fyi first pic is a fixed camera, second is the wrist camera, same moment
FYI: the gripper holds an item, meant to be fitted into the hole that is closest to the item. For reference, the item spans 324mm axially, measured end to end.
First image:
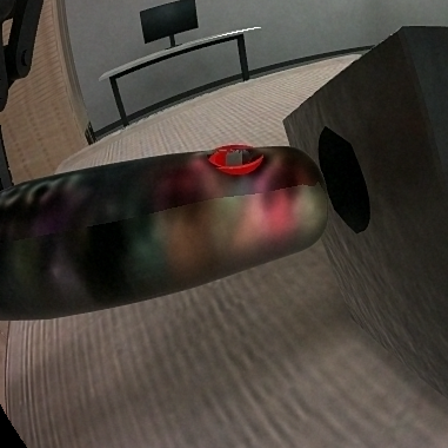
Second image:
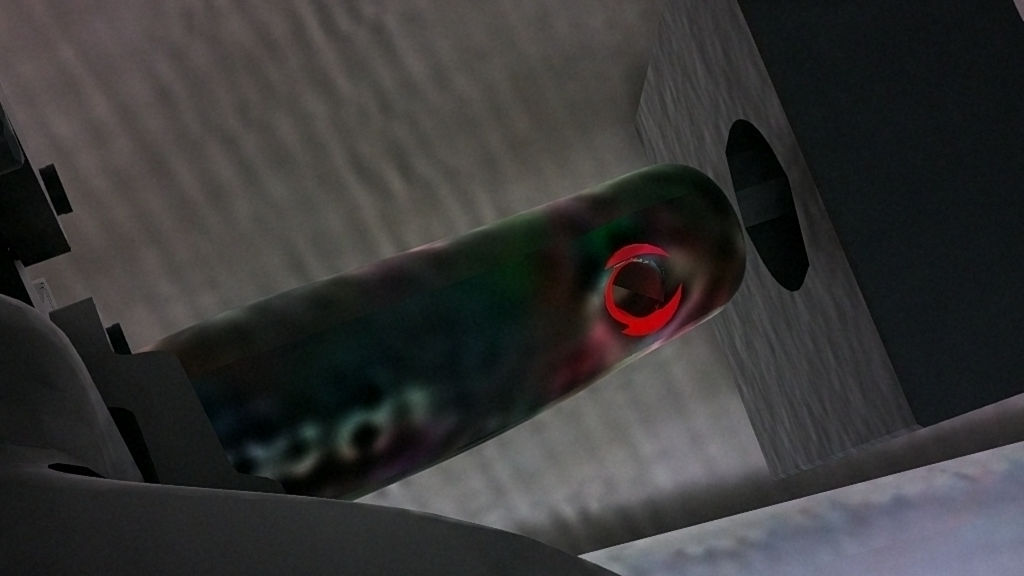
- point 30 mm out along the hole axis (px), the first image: (235, 222)
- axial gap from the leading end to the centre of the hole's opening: 7 mm
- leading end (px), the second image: (720, 220)
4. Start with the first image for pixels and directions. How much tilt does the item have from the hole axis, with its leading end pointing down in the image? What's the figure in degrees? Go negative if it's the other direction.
7
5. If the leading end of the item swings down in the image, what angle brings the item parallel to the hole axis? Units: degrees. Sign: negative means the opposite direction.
-7
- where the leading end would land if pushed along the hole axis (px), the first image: (341, 181)
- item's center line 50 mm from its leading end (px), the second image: (430, 354)
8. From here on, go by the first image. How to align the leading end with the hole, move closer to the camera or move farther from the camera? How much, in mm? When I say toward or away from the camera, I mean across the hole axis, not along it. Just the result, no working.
0 mm
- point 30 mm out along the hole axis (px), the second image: (583, 266)
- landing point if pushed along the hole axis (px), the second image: (765, 205)
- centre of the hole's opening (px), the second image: (764, 205)
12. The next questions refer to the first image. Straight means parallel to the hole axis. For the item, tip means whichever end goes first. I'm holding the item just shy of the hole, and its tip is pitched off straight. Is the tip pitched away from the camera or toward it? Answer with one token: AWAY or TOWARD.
AWAY
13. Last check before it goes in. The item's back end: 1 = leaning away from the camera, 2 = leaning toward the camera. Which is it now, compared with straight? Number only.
2
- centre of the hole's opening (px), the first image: (340, 181)
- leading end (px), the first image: (316, 190)
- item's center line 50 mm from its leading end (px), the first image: (123, 240)
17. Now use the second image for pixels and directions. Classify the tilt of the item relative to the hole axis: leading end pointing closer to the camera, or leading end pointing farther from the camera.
farther
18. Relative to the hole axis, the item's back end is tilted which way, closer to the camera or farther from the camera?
closer
